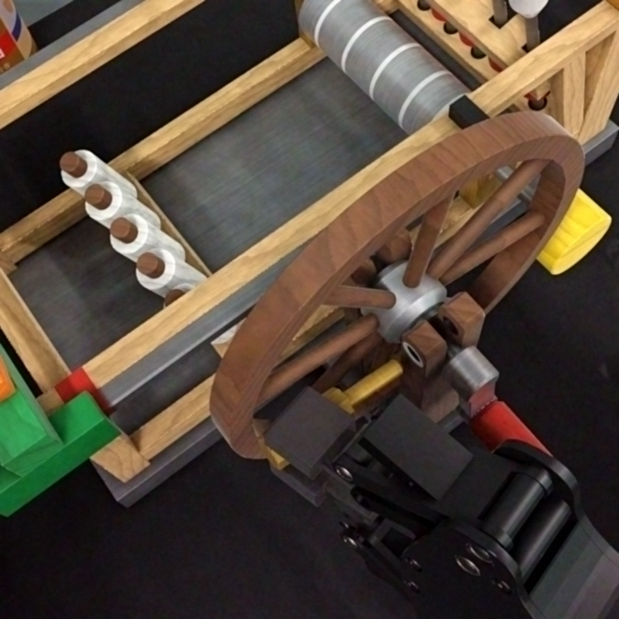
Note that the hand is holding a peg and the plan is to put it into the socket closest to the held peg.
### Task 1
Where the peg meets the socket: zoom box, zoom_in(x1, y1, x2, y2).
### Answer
zoom_in(310, 330, 450, 470)
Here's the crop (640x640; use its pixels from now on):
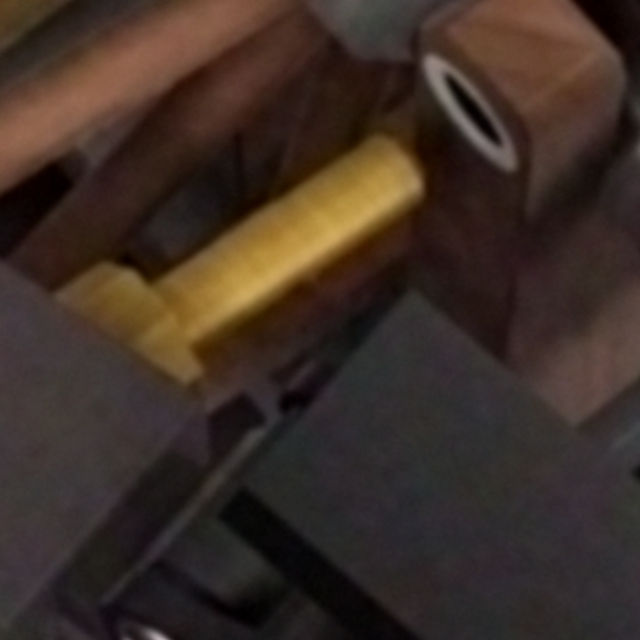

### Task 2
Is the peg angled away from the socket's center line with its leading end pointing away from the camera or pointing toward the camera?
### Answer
away

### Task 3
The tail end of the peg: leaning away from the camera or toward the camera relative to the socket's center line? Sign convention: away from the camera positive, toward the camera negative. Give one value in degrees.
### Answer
-9.2

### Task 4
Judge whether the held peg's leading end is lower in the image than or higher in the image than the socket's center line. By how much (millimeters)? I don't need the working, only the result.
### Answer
0.0 mm

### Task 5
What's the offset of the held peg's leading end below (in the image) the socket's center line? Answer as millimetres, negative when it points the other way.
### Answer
0.0

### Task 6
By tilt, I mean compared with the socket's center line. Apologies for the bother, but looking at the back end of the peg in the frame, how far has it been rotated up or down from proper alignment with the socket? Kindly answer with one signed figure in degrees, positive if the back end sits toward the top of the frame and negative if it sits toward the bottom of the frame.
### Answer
+3.3°

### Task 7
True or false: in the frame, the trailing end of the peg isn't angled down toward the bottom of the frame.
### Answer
True

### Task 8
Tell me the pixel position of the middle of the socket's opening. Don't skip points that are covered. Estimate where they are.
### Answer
(471, 112)

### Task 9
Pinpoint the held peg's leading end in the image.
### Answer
(408, 161)

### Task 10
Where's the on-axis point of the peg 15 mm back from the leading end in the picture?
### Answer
(220, 288)

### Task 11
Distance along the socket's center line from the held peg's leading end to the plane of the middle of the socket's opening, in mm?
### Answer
5.1 mm

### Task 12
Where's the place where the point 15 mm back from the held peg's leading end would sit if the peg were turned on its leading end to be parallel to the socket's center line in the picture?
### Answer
(222, 304)

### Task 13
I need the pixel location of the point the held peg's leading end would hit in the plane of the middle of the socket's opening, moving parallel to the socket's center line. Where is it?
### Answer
(471, 112)
